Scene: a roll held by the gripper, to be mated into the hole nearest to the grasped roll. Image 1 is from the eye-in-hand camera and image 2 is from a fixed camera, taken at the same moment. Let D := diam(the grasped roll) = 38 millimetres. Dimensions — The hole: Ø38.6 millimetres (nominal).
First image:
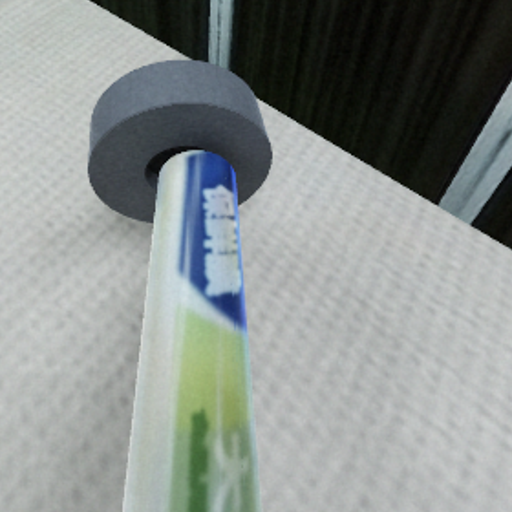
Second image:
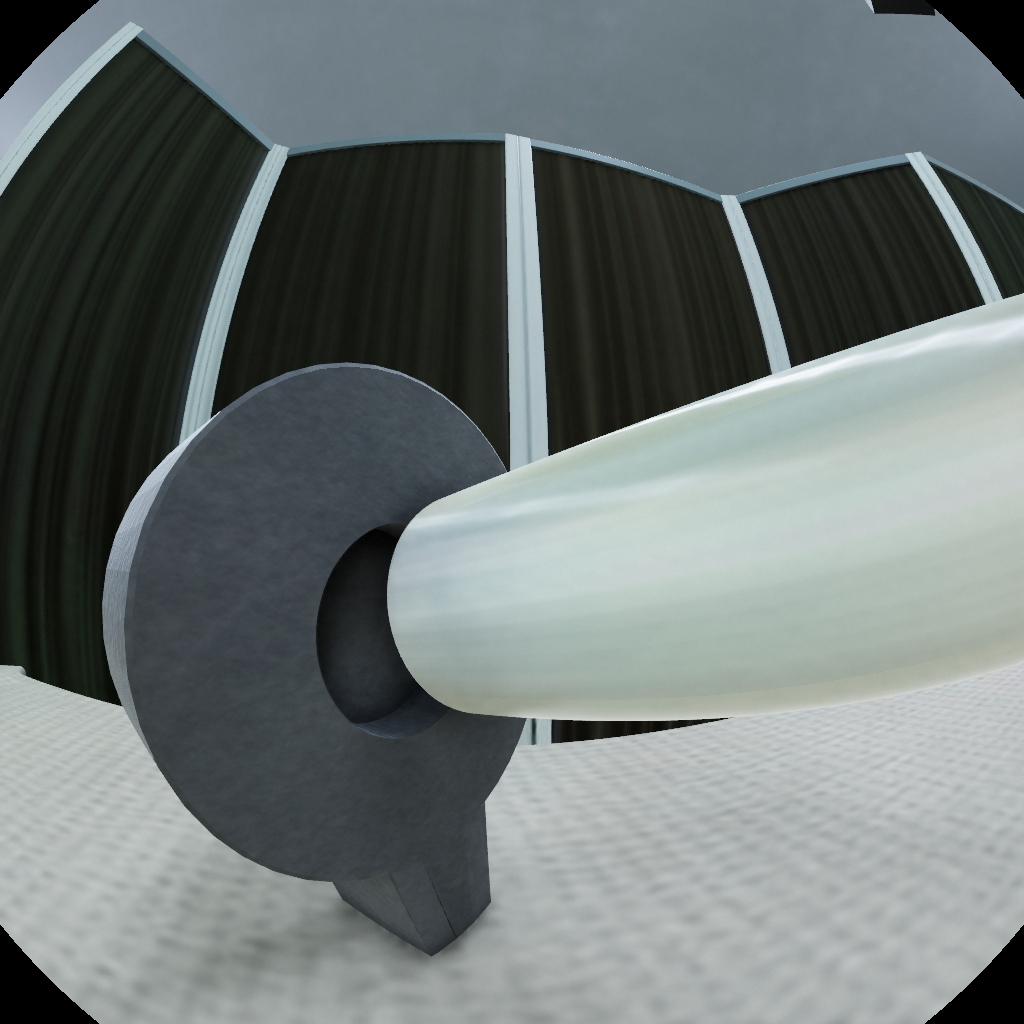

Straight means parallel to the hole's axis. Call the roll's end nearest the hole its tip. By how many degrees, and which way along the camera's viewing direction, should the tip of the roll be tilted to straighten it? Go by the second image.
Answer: 8° toward the camera

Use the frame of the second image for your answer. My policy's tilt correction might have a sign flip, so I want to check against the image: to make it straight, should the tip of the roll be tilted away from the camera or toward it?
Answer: The tip should be tilted toward the camera.

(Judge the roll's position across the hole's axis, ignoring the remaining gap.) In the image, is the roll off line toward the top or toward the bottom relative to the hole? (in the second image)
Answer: Toward the top

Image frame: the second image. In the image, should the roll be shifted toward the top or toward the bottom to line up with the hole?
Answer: Toward the bottom

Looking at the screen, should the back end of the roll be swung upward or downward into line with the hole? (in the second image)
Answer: downward

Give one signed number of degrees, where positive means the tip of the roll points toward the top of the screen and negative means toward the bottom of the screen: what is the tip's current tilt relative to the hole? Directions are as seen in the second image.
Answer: -7

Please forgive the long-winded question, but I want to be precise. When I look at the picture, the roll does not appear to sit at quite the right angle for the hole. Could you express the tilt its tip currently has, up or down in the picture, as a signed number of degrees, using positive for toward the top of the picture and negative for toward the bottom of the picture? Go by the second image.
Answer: -7°

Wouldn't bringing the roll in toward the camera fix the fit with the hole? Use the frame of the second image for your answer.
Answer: Yes
